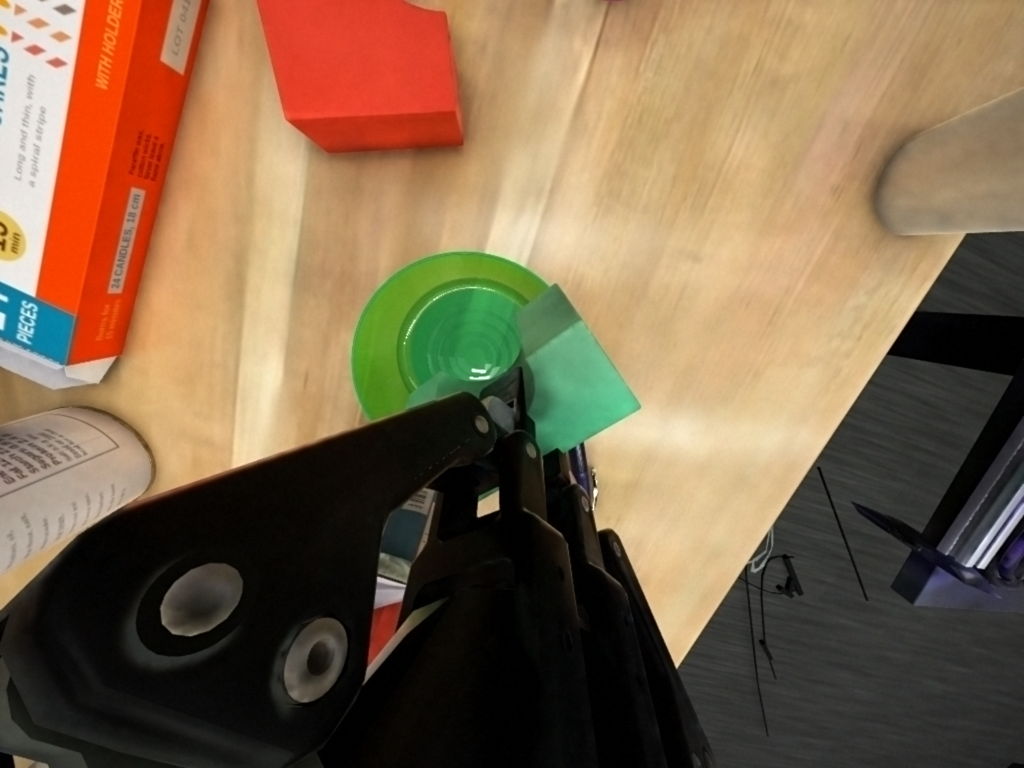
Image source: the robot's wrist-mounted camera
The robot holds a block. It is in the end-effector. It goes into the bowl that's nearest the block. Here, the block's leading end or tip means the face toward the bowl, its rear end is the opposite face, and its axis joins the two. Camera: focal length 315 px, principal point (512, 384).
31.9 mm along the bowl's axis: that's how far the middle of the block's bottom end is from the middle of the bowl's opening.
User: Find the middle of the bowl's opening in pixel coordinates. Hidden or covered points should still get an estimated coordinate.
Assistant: (469, 375)
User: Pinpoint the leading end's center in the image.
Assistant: (506, 374)
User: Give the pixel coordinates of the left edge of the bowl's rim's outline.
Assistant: (354, 376)
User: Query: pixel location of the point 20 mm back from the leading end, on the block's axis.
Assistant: (509, 402)
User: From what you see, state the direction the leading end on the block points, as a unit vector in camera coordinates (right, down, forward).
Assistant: [-0.07, -0.54, 0.84]
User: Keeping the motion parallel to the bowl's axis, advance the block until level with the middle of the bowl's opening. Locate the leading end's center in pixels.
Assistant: (504, 357)
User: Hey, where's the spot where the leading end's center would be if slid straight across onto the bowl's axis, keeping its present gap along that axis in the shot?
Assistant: (463, 395)
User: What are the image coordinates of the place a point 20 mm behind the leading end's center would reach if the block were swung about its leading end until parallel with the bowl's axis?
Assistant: (507, 389)
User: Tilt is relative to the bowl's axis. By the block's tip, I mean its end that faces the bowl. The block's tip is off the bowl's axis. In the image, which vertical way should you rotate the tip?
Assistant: Down
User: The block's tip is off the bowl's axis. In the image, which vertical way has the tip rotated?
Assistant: Up
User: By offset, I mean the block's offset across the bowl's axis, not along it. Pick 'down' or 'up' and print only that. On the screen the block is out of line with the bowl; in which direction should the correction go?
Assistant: down
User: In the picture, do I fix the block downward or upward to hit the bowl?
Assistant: Fix it downward in the picture.
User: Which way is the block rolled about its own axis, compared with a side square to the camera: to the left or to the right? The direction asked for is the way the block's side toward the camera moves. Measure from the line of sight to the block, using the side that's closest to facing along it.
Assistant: Left
